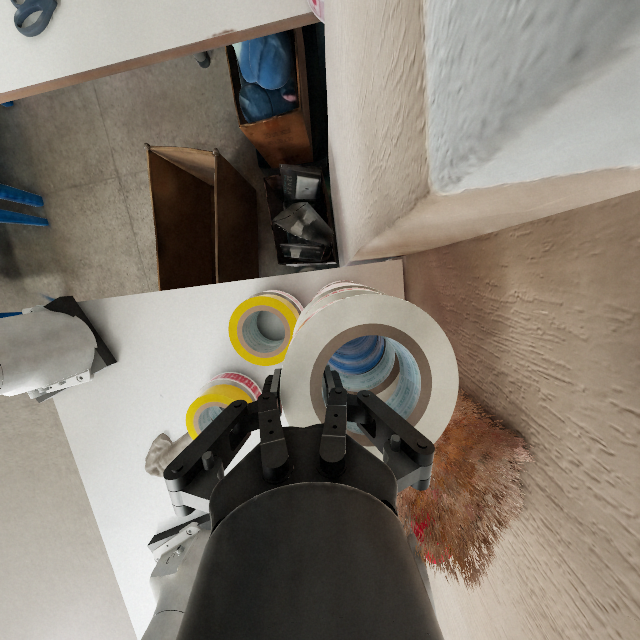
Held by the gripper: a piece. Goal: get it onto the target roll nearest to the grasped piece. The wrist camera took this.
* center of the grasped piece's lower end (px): [359, 371]
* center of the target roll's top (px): [356, 356]
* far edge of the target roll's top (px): [374, 415]
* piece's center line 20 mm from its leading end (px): [365, 377]
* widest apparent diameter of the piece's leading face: 150 px
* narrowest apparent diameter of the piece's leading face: 145 px
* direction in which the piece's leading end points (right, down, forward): [-0.07, -0.05, 1.00]

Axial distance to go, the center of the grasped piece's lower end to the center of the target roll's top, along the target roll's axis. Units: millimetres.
Hard to tell at this size: probably 18 to 44 mm. A closer look would settle it.
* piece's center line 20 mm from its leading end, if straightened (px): [362, 381]
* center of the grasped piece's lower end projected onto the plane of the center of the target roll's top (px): [356, 360]

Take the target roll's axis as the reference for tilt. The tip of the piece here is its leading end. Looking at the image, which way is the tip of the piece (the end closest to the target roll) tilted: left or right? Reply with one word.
left

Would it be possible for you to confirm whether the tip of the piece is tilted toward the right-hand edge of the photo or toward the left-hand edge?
It is tilted toward the left-hand edge.

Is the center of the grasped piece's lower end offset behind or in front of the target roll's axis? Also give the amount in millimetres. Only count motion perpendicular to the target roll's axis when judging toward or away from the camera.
4.2 mm behind

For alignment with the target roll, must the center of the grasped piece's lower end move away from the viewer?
no

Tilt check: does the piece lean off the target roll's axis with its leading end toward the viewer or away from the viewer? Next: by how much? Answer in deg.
5° away

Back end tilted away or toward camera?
toward
